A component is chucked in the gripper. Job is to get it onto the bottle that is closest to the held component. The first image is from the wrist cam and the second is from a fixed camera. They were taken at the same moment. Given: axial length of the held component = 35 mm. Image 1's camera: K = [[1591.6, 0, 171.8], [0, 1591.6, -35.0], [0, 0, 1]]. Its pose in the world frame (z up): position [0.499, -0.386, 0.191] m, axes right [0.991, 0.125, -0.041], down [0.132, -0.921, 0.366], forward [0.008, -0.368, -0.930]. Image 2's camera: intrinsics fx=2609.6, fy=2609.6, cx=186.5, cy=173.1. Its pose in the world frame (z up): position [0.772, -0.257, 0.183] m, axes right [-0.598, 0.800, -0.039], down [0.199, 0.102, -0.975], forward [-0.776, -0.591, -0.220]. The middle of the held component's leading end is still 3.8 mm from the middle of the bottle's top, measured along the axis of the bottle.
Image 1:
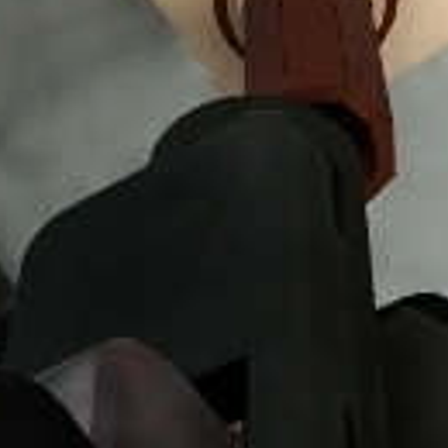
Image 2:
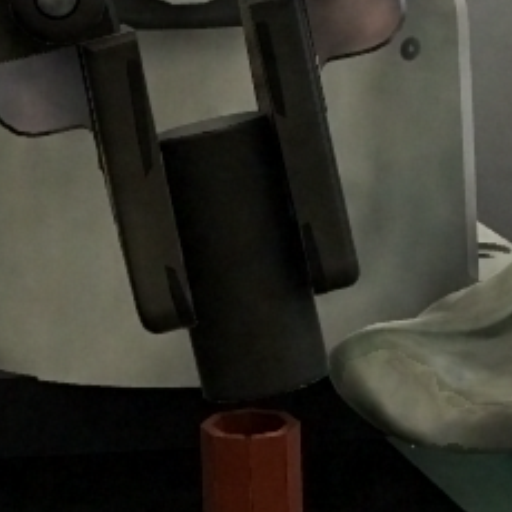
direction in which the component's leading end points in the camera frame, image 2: [0.22, 0.97, 0.11]
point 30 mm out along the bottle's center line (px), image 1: (341, 380)
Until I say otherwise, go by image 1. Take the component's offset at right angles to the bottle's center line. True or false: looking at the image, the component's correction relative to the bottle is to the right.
True
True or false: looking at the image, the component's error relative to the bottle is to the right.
False
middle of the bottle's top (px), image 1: (320, 153)
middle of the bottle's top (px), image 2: (249, 423)
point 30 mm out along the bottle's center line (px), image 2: (241, 196)
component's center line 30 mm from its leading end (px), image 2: (215, 160)
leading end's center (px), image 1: (254, 176)
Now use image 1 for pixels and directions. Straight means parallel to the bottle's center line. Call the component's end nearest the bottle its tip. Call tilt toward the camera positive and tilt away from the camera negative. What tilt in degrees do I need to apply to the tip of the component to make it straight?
-12.3°
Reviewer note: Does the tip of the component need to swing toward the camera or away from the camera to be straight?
The tip needs to swing 12.3° away from the camera.
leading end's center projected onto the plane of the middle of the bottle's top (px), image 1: (254, 153)
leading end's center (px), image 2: (267, 383)
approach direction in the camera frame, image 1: [0.04, -0.37, 0.93]
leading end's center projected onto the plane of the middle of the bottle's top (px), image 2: (268, 411)
